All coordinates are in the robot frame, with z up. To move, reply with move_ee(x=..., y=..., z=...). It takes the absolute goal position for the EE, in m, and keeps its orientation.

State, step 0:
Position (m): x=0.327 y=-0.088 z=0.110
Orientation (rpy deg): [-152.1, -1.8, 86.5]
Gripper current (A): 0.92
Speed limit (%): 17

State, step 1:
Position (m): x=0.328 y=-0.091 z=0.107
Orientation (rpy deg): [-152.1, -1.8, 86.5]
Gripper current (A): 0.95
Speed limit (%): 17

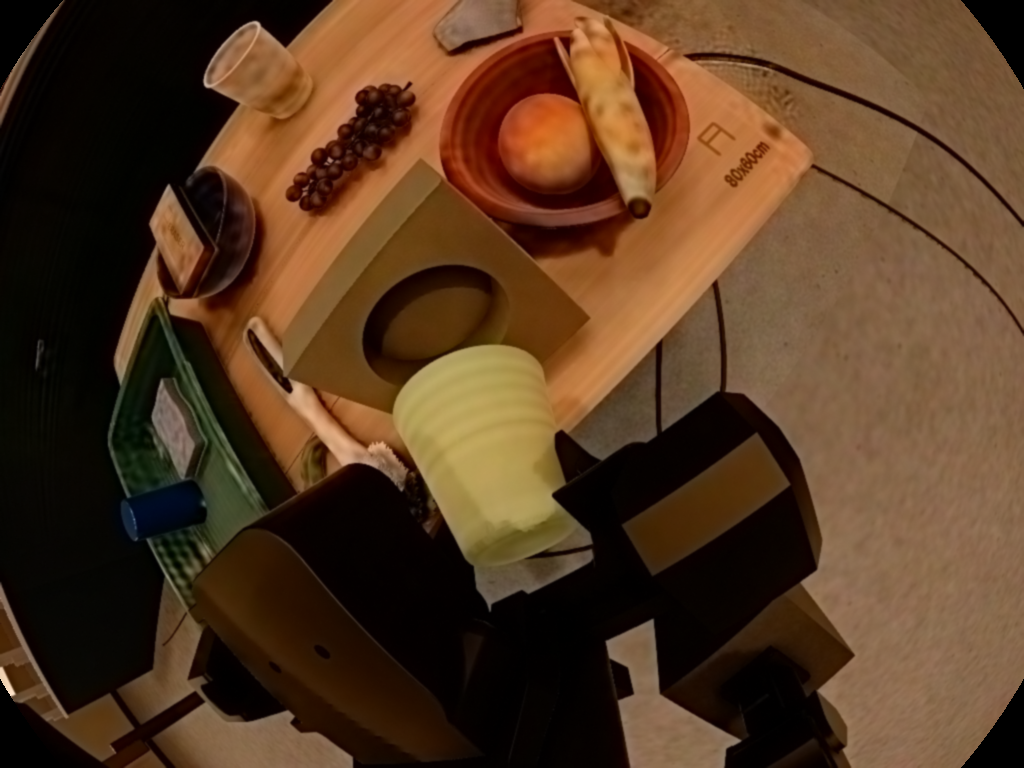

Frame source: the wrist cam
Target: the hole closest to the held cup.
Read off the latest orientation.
[-152.1, -1.8, 86.5]
